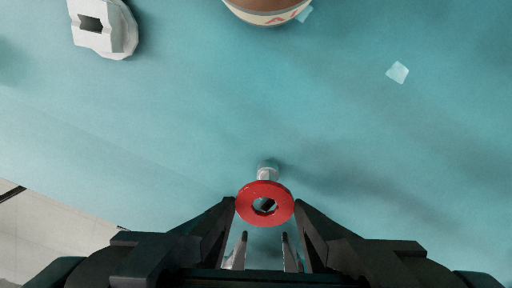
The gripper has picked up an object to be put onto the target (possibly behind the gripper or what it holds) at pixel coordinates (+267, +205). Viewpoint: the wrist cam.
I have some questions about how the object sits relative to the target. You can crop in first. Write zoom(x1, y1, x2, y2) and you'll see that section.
zoom(220, 150, 320, 250)
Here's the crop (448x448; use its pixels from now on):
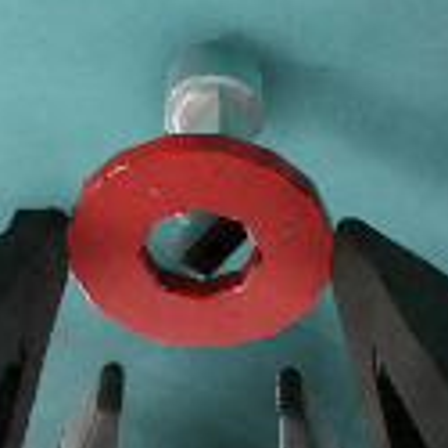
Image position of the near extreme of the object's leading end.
[200, 129]
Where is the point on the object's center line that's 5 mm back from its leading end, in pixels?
[199, 257]
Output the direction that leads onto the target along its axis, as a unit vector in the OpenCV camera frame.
[0.06, -0.42, 0.90]
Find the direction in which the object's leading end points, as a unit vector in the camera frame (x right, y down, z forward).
[0.06, -0.48, 0.88]
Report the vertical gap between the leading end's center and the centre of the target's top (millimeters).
4.9
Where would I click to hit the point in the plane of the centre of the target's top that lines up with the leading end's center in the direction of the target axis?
[200, 214]
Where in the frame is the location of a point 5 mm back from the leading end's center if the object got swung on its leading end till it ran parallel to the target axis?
[199, 256]
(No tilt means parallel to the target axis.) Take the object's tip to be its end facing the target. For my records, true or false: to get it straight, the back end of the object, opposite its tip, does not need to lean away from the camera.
True
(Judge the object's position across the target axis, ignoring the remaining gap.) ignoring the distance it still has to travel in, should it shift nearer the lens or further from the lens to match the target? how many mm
further from the lens, 7.2 mm
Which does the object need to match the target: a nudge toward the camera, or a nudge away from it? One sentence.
It needs a nudge away from the camera.
